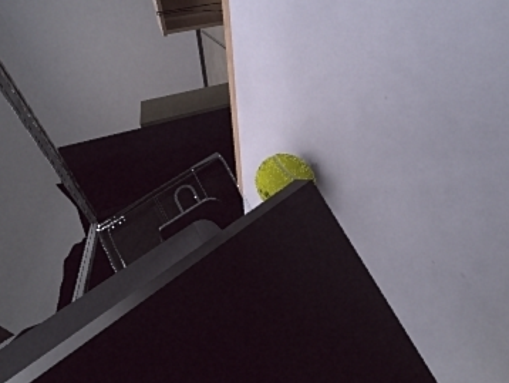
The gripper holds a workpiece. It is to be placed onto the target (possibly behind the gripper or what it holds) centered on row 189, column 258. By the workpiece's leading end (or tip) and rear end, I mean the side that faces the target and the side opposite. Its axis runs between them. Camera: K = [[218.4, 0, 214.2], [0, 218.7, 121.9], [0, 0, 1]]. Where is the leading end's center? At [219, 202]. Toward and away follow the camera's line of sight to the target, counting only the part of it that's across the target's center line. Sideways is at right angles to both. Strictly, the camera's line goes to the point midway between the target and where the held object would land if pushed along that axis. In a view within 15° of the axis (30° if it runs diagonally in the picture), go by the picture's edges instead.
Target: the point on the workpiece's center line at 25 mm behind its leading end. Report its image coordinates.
[199, 215]
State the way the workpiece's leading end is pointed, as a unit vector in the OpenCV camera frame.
[0.85, -0.46, 0.26]
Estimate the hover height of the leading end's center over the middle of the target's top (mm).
47.4 mm
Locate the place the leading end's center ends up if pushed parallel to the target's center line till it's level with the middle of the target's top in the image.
[259, 189]
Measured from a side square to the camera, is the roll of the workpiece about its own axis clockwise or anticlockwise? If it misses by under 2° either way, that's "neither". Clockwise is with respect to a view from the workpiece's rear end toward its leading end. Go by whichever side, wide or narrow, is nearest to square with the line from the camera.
clockwise
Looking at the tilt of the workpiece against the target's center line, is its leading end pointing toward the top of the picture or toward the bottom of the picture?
up
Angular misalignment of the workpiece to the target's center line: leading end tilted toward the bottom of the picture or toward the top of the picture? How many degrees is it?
up, 15°
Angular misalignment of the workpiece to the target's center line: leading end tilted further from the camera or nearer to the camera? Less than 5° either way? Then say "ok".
ok
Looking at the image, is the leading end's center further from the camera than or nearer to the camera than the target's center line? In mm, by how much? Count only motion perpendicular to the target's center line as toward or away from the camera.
Can't tell exactly from this view: probably between 15.0 mm nearer and 9.0 mm further. I'd look again from closer, or from another side.
